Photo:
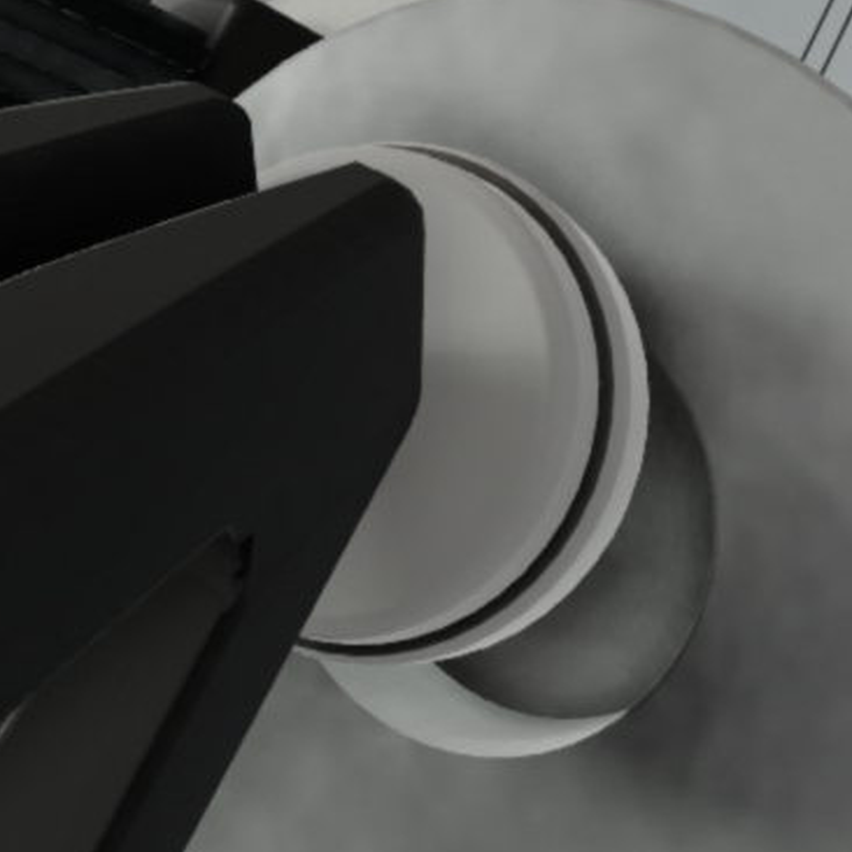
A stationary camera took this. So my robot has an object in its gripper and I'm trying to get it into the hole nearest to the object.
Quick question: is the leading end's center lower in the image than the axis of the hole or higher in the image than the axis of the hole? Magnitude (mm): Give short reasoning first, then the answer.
Leading end at (402, 408), hole at (479, 519)
Gap along the axis ≈ 7.1 mm
Pushed straight in, it lands at (452, 412)
Its miss has a component of 108.1 px up in the image
Scale that way ≈ 15.9 px/mm
Offset = 108.1 / 15.9 = 6.8 mm
So: 6.8 mm higher
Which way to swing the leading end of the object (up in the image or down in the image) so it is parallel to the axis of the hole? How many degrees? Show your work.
Leading end at (402, 408)
10 mm back along its center line: (326, 385)
If it were straight, that would be at (318, 403)
The difference has a component of 17.6 px up in the image
At about 19.16 px/mm, that's 17.6 / 19.16 = 0.9 mm
Its tail end leans asin(0.9 / 10) = 5° that way, so its leading end points down in the image
So: 5 degrees up
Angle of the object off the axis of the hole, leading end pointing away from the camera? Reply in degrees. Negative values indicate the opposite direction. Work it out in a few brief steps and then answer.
If it were straight, the object would be seen about 26° from end-on
It's seen about 24° from end-on
Its tail end leans 26 - 24 = 2° closer to the camera, so its leading end points farther from the camera
So: 2
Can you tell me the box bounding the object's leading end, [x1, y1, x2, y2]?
[188, 165, 649, 661]
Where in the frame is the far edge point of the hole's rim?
(273, 520)
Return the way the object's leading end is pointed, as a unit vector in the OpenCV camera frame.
[0.46, -0.03, 0.89]
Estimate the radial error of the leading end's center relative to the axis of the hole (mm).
7.0
